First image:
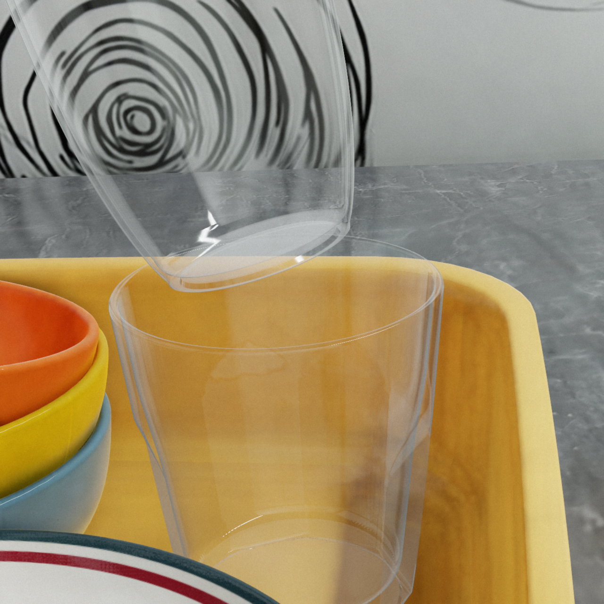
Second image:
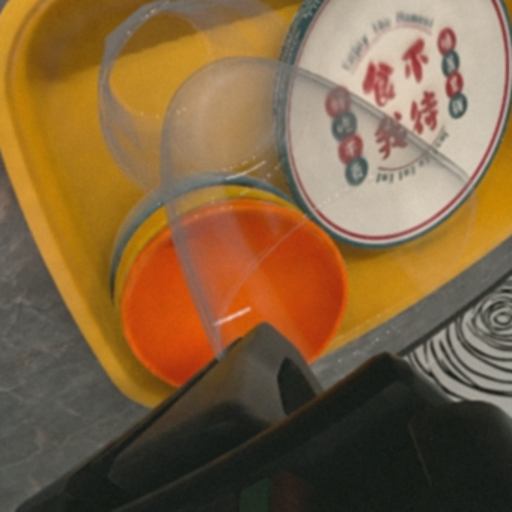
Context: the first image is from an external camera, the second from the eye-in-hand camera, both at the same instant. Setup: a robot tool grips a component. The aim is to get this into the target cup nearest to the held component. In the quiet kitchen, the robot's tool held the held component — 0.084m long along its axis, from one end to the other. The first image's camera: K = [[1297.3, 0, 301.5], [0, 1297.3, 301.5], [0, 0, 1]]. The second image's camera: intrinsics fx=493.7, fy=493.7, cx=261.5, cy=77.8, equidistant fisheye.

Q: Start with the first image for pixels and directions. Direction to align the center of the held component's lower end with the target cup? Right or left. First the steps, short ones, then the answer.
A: Leading end at (259, 255), target cup at (275, 285)
Gap along the axis ≈ 8.6 mm
Pushed straight in, it lands at (262, 288)
Its miss has a component of 13.5 px left
Scale that way ≈ 4.02 px/mm
Offset = 13.5 / 4.02 = 3.4 mm
Answer: right

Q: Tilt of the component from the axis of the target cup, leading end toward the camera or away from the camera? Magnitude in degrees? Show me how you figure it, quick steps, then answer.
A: If it were straight, the component would be seen about 71° from end-on
It's seen about 77° from end-on
Its tail end leans 77 - 71 = 6° away from the camera, so its leading end points toward the camera
Answer: toward, 6°

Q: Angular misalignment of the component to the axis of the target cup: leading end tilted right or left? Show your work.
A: Leading end at (259, 255)
50 mm back along its center line: (194, 59)
If it were straight, that would be at (244, 52)
The difference has a component of 51.6 px left
At about 4.28 px/mm, that's 51.6 / 4.28 = 12.1 mm
Its tail end leans asin(12.1 / 50) = 14° that way, so its leading end points right
Answer: right

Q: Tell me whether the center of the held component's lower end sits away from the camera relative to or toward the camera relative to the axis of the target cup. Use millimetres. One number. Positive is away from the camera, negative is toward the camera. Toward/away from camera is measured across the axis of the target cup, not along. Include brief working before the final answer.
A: The first image: leading end at (259, 255), target cup at (275, 285)
The second image: leading end at (227, 116), target cup at (212, 104)
Let g be the gap along the axis, d the offset away from the first image's camera, and s the offset to the right in the first image
s ≈ -3.4 mm
In the first image it looks 7.6 mm out along the axis: 0.94 g + 0.35 d = 7.6
In the second image it looks 0.4 mm across the axis (down is positive): 0.88 d - 0.47 s = 0.4
Solving: g = 8.6 mm, d = -1.4 mm
Answer: -1.4
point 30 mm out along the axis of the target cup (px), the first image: (267, 169)
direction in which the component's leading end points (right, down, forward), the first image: [0.30, 0.91, 0.27]
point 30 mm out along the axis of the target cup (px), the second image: (245, 127)
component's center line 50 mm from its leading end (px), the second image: (294, 204)
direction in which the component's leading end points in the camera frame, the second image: [-0.42, -0.44, 0.80]
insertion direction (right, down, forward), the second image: [-0.43, -0.19, 0.88]
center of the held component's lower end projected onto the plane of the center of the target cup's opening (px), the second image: (219, 110)
